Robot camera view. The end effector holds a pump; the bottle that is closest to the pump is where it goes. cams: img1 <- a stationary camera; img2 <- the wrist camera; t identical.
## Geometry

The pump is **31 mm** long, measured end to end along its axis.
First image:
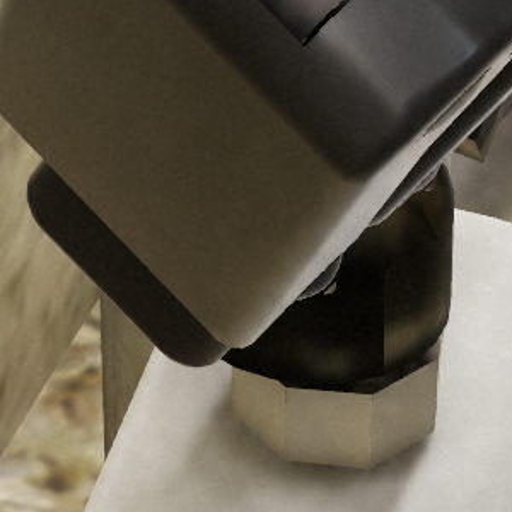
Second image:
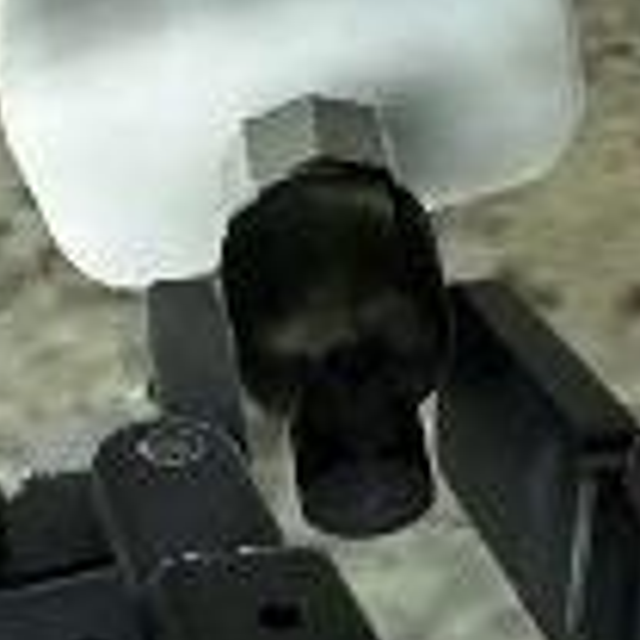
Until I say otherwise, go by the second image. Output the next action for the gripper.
Shift the pump 0.3 cm closer to the camera. Then push it straight on.
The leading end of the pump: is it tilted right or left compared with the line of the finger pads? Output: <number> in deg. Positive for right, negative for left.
-0.2
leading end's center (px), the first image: (307, 296)
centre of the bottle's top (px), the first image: (339, 320)
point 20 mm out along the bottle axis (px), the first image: (345, 148)
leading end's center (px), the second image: (326, 250)
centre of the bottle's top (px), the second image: (318, 219)
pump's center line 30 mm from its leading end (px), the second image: (367, 499)
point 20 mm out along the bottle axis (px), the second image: (346, 373)
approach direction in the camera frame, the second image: [-0.03, -0.74, 0.67]
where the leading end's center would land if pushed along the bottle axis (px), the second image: (323, 236)
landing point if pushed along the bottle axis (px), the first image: (306, 312)
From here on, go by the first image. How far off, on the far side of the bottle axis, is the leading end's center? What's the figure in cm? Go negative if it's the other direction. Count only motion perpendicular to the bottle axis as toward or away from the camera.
+0.1
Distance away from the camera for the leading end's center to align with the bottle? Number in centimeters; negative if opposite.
-0.1
